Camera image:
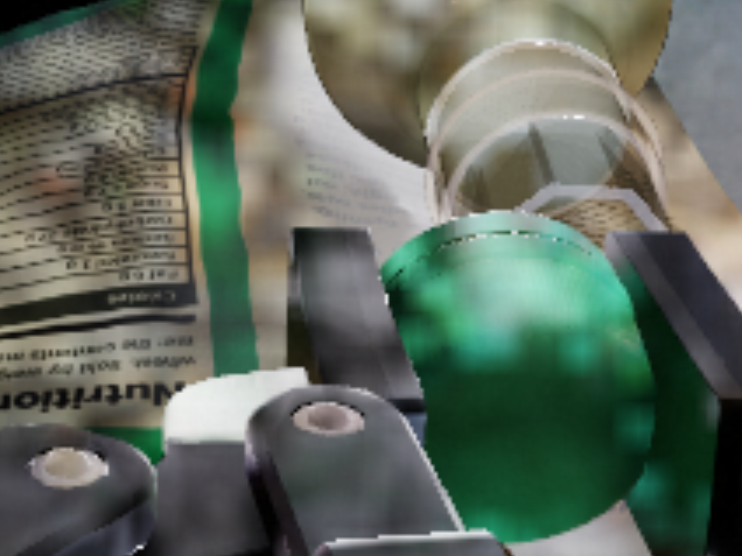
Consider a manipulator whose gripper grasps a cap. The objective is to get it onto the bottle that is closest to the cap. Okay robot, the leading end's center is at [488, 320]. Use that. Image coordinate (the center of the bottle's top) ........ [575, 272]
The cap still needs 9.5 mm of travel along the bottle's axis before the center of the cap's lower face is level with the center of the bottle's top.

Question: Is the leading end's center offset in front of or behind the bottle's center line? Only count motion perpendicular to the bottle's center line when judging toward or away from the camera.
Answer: in front

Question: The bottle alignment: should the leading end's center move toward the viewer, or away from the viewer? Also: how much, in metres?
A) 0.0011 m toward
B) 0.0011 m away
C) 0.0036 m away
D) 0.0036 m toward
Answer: C

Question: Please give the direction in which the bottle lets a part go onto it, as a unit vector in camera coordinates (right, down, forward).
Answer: [-0.03, -0.49, 0.87]

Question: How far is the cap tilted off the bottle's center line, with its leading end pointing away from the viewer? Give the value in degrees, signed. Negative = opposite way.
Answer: -5

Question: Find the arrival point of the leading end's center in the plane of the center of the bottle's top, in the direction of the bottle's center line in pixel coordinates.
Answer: [476, 267]

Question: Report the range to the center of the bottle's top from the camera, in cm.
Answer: 18.2 cm

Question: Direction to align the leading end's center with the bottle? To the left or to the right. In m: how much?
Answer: right, 0.0092 m

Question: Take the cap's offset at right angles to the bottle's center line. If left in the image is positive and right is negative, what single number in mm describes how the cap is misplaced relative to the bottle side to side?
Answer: +9.2 mm

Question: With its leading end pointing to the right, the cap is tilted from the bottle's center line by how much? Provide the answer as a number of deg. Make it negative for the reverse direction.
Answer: 0

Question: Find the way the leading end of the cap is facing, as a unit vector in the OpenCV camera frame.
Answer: [-0.06, -0.56, 0.83]
